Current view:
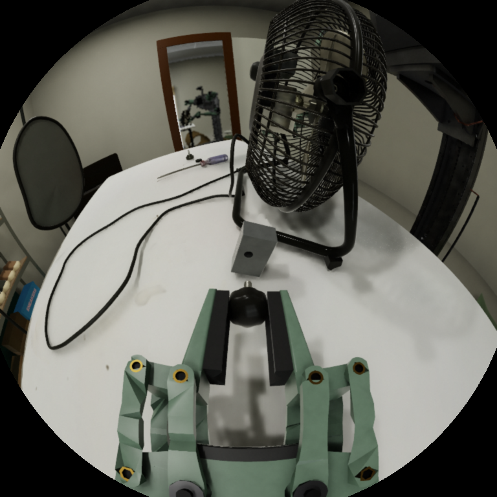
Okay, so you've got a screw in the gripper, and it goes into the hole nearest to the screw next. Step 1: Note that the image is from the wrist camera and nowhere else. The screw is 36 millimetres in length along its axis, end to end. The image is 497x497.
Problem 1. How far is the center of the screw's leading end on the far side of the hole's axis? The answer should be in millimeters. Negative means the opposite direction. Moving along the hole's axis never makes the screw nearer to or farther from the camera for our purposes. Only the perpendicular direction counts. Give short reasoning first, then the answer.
Leading end at x=247, y=283, hole at x=248, y=254
Gap along the axis ≈ 30.9 mm
Pushed straight in, it lands at x=248, y=254
Its miss has a component of 0.4 px closer to the camera
Scale that way ≈ 0.83 px/mm
Offset = 0.4 / 0.83 = 0.5 mm
So: -0.5

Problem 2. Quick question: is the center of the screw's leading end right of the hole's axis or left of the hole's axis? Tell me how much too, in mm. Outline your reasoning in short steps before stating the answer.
Leading end at x=247, y=283, hole at x=248, y=254
Gap along the axis ≈ 30.9 mm
Pushed straight in, it lands at x=248, y=254
Its miss has a component of 0.2 px left
Scale that way ≈ 1.17 px/mm
Offset = 0.2 / 1.17 = 0.2 mm
So: left, 0.2 mm

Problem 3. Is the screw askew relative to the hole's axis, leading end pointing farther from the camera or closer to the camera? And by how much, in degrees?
farther, 22 degrees

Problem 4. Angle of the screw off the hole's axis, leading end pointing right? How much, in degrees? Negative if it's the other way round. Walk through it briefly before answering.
Leading end at x=247, y=283
30 mm back along its center line: x=247, y=310
If it were straight, that would be at x=247, y=321
The difference has a component of 0.1 px right
At about 1.61 px/mm, that's 0.1 / 1.61 = 0.1 mm
Its back end leans asin(0.1 / 30) = 0° that way
So: 0

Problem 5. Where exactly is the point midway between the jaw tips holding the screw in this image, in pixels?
x=247, y=305

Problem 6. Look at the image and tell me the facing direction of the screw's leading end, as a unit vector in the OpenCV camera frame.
[0.00, -0.37, 0.93]
